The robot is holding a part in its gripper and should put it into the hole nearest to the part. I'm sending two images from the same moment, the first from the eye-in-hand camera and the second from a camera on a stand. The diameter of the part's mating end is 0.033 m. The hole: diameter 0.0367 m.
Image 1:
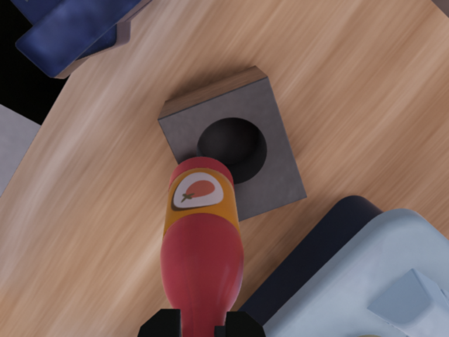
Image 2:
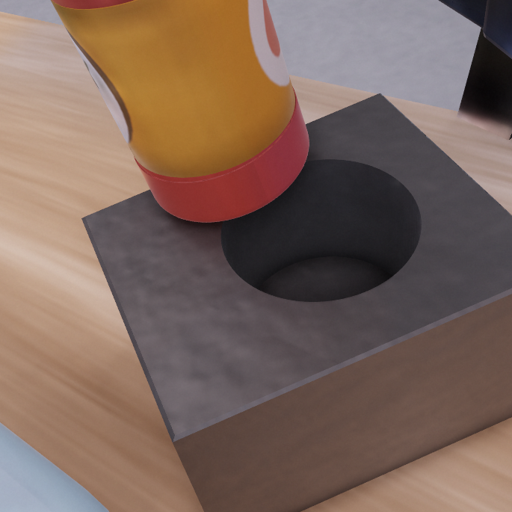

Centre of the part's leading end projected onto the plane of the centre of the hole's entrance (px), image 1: (201, 180)
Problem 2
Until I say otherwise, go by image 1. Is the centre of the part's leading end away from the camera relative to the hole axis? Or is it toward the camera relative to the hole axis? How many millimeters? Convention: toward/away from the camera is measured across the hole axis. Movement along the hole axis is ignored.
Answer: Away, 14 mm
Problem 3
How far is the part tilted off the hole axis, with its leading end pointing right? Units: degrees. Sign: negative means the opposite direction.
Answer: +1
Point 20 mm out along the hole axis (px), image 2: (308, 142)
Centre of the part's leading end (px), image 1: (201, 183)
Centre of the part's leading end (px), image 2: (230, 165)
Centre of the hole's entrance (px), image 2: (317, 224)
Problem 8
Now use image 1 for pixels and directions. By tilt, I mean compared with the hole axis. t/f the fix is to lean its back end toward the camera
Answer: true
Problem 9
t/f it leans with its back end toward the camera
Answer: false
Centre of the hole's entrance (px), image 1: (231, 152)
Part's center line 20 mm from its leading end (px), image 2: (197, 87)
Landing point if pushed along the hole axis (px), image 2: (233, 180)
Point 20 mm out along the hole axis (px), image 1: (235, 166)
